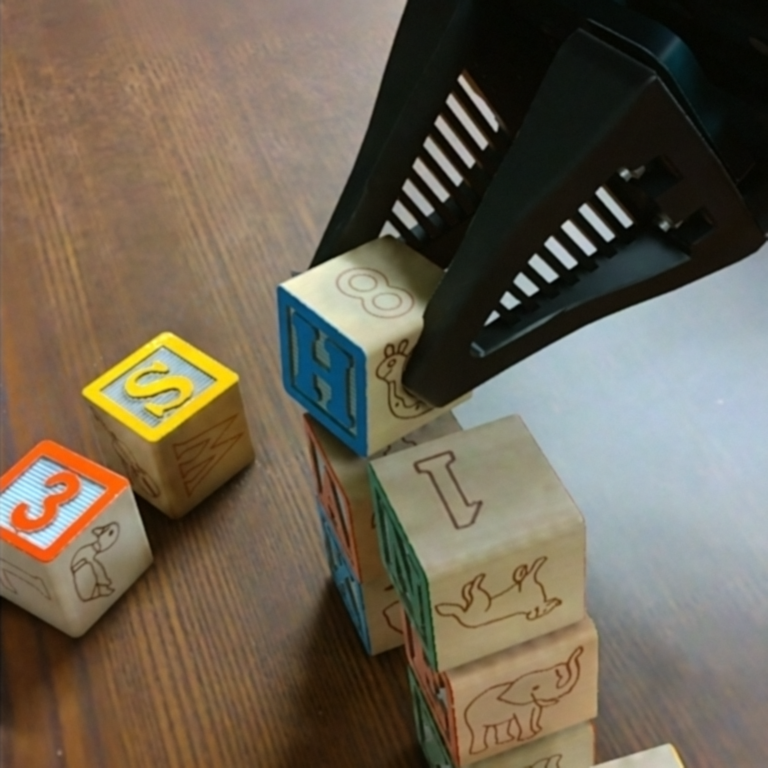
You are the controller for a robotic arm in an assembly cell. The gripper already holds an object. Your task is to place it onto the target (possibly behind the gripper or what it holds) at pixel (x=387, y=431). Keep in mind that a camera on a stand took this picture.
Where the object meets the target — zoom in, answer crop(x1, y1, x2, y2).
crop(200, 230, 570, 600)
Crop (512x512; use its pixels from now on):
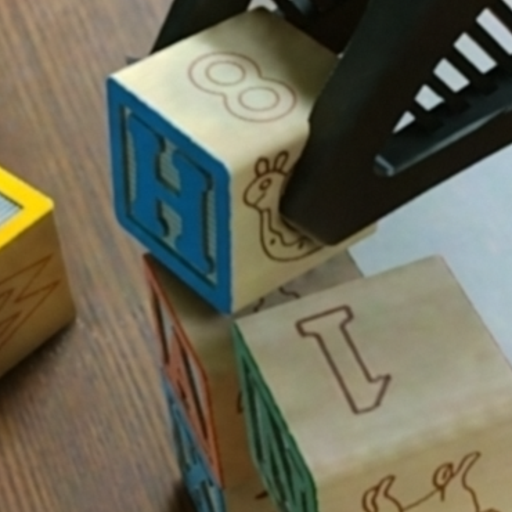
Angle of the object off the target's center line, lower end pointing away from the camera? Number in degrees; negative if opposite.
-2.8
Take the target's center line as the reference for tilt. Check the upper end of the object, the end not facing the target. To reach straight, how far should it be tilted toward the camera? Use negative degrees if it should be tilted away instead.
2.8°
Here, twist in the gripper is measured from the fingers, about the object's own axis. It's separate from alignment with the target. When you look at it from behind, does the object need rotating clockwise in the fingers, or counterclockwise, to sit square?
clockwise
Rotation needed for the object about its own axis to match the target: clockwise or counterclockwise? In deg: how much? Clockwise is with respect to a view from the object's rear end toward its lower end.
18.2° clockwise
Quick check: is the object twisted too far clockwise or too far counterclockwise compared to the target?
counterclockwise
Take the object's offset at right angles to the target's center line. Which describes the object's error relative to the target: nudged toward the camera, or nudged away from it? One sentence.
It's nudged away from the camera.
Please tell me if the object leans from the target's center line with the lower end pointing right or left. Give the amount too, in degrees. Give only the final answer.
5.4° left
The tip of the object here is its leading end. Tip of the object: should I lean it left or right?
Right.
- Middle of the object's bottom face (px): (245, 229)
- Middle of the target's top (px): (259, 278)
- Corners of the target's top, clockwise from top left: (138, 250), (312, 190), (386, 307), (201, 373)
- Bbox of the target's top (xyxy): [138, 190, 386, 373]
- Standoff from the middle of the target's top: 3.0 mm
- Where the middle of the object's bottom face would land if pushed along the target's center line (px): (247, 243)
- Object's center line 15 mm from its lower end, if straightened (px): (235, 160)
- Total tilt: 6.0°
